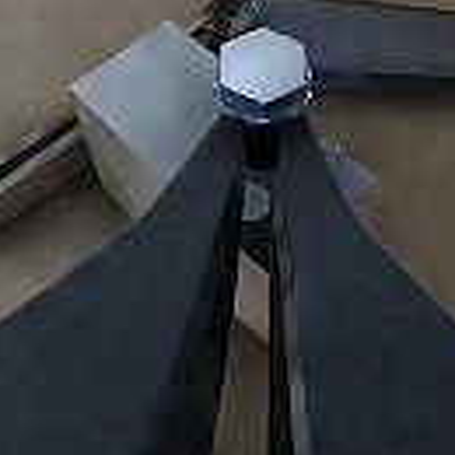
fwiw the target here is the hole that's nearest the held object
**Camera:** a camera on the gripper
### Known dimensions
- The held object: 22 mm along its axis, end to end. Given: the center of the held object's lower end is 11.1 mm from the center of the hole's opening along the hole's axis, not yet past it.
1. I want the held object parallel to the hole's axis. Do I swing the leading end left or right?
Right
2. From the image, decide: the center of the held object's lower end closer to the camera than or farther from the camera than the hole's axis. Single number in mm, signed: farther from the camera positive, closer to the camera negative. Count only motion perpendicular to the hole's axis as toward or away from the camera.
1.7
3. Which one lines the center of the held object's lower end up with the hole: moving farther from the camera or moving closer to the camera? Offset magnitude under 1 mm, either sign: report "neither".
Closer
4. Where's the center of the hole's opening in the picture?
(248, 201)
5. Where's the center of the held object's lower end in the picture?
(260, 154)
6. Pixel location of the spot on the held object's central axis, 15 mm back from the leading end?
(262, 94)
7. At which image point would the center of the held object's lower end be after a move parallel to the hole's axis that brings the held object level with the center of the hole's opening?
(262, 191)
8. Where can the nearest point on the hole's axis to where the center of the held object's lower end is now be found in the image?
(245, 165)
